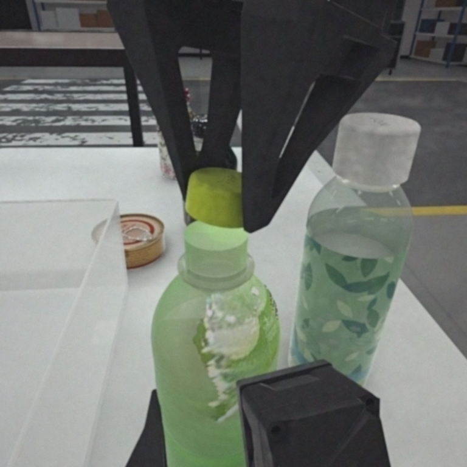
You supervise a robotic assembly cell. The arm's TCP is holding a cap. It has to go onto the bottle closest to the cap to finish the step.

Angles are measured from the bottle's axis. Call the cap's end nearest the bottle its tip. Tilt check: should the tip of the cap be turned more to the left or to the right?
right

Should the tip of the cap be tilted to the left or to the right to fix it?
The tip should be tilted to the right.

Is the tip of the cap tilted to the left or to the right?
The tip is tilted to the left.

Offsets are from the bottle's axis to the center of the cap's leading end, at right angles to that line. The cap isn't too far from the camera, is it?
Yes, it is.

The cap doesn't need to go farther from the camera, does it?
No, it doesn't.

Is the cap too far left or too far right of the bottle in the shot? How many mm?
Right, 2.5 mm

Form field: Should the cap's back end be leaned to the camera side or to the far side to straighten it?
The back end should be leaned 3° to the camera side.
